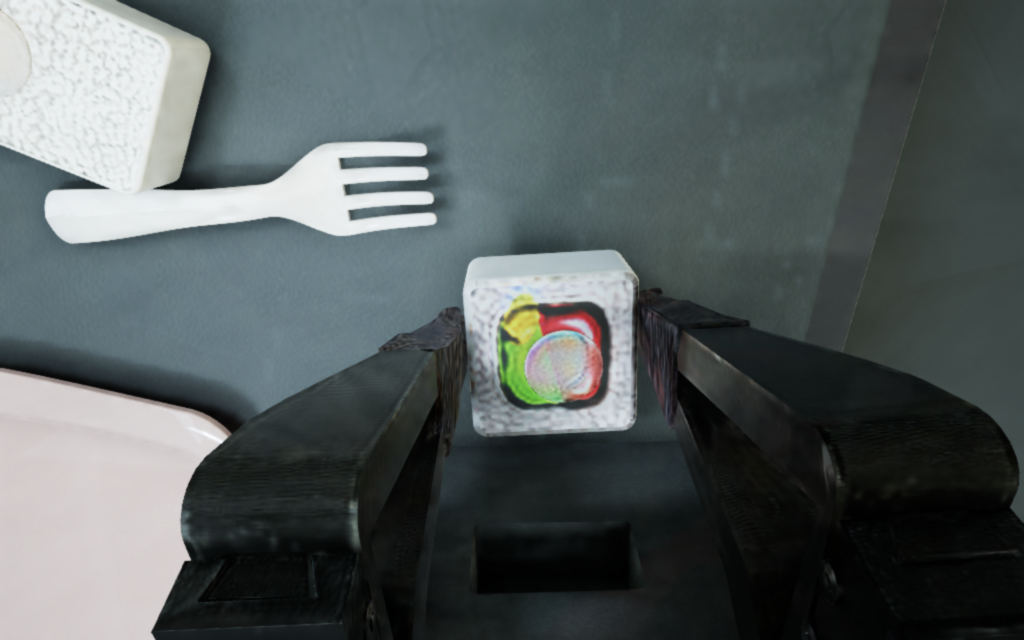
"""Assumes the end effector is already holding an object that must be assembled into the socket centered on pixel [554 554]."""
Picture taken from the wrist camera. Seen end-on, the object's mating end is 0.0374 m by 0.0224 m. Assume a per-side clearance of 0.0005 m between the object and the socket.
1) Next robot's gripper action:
Swing the object's back end 3° towards the camera, pivoting on its leading end. Shift the object 18.2 mm towards the camera. Then slide it straight in.
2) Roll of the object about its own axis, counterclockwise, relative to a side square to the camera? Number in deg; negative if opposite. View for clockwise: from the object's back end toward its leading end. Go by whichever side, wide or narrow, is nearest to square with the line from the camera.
+3
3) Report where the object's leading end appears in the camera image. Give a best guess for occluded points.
x=552, y=415
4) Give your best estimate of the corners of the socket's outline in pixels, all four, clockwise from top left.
x=474, y=523, x=629, y=520, x=647, y=590, x=468, y=594
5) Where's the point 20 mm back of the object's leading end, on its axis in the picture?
x=550, y=338
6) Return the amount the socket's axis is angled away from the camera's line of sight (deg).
50°
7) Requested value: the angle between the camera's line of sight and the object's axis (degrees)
64°
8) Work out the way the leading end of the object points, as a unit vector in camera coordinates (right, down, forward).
[0.04, 0.95, 0.31]
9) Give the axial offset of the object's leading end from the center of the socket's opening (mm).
26.3 mm
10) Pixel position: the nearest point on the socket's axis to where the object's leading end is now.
x=553, y=457
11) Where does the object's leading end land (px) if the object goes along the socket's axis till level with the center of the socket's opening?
x=553, y=505
